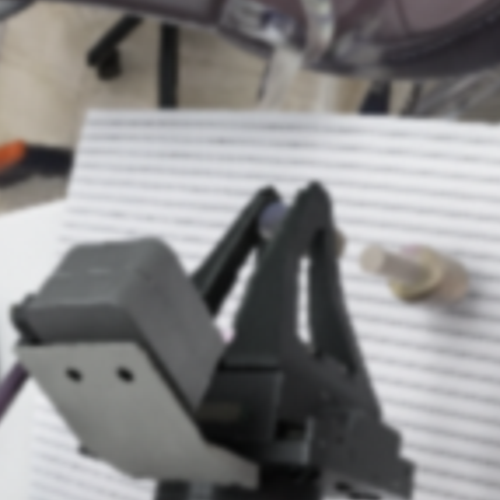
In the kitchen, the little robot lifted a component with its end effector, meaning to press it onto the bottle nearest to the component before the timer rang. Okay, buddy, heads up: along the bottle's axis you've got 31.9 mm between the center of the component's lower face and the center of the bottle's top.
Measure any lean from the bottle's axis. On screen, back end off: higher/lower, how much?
Higher, 3.8°

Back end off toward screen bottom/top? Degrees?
Toward screen top, 3.8°
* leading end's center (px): (329, 246)
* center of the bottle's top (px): (371, 259)
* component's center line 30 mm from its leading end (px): (287, 226)
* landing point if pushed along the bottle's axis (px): (370, 259)
